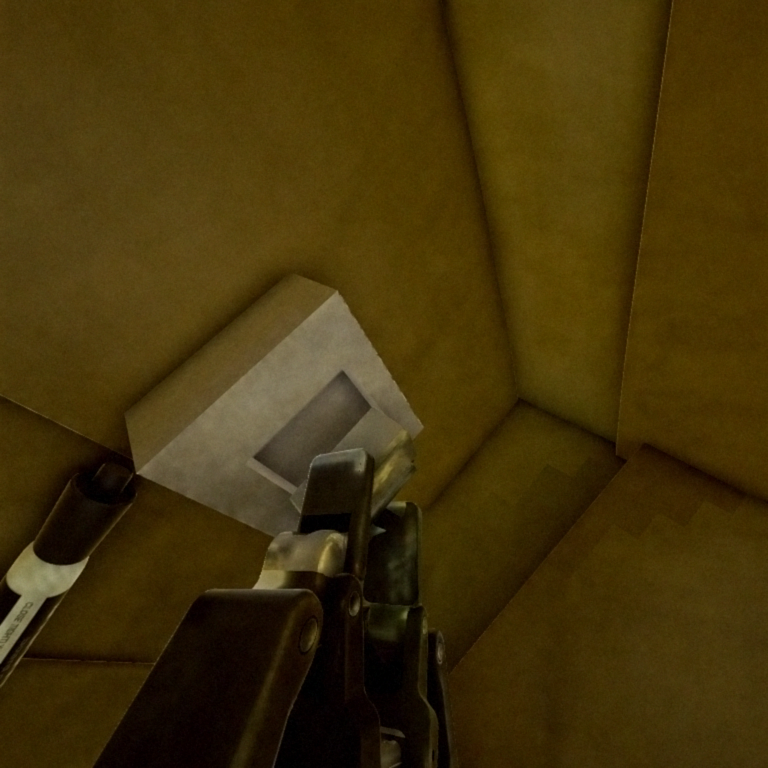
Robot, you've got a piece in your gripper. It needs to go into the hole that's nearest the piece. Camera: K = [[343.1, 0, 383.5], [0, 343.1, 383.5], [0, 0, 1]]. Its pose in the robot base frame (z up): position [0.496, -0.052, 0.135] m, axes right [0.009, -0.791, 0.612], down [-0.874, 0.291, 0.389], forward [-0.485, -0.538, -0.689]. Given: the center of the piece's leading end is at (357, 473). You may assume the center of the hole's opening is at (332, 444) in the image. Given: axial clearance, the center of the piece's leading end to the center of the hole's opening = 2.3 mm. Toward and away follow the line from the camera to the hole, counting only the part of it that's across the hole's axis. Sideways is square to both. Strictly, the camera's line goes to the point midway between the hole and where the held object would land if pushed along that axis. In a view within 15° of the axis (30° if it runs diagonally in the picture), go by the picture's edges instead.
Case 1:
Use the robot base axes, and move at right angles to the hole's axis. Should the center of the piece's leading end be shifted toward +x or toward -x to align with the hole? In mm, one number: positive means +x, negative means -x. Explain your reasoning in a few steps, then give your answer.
Move to the right ≈ 1.1 mm, along [0.49, -0.87, 0.00]
Move away from the viewer ≈ -19.7 mm, along [-0.87, -0.49, 0.00]
x: 1.1 × 0.49 + -19.7 × -0.87 = 17.7 mm
Answer: 17.7
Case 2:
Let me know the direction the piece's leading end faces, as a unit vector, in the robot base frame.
[0.00, 0.04, -1.00]
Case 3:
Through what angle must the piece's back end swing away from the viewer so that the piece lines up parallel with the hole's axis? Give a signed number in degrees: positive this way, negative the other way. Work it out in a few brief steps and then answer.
If it were straight, the piece would be seen about 52° from end-on
It's seen about 54° from end-on
Its back end leans 54 - 52 = 2° away from the viewer, so its leading end points toward the viewer
Answer: -2
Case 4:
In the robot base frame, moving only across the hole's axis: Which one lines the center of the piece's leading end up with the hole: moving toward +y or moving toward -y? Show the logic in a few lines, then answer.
Move to the right ≈ 1.1 mm, along [0.49, -0.87, 0.00]
Move away from the viewer ≈ -19.7 mm, along [-0.87, -0.49, 0.00]
y: 1.1 × -0.87 + -19.7 × -0.49 = 8.7 mm
Answer: +y
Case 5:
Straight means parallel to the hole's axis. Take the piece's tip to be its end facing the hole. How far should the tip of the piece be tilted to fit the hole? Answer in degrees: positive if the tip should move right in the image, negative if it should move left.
+2°
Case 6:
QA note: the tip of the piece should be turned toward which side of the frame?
Right
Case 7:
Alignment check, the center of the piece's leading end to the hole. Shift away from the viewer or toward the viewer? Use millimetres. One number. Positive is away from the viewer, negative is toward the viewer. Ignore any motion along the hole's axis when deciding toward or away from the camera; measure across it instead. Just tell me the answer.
-19.7
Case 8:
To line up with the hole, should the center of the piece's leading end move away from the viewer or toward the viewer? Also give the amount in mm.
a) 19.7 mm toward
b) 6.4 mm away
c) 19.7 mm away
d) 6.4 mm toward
a
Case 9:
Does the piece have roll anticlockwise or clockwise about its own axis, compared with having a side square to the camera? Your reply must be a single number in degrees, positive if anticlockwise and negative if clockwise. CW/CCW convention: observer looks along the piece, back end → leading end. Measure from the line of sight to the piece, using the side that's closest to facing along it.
0
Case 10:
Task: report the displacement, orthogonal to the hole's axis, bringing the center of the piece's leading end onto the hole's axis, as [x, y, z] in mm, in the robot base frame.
[17.7, 8.8, 0.0]
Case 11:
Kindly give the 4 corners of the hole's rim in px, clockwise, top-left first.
(244, 464), (347, 363), (396, 429), (320, 512)
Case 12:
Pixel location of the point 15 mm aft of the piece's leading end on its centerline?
(381, 496)
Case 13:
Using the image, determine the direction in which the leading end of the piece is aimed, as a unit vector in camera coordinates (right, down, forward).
[-0.64, -0.38, 0.67]
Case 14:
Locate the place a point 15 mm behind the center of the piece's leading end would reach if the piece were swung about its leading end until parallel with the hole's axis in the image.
(380, 496)
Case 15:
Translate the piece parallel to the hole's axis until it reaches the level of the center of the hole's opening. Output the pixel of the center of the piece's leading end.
(354, 470)
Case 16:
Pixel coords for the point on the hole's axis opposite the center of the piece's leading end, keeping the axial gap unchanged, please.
(335, 447)
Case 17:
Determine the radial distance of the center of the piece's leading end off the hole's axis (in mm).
19.8 mm
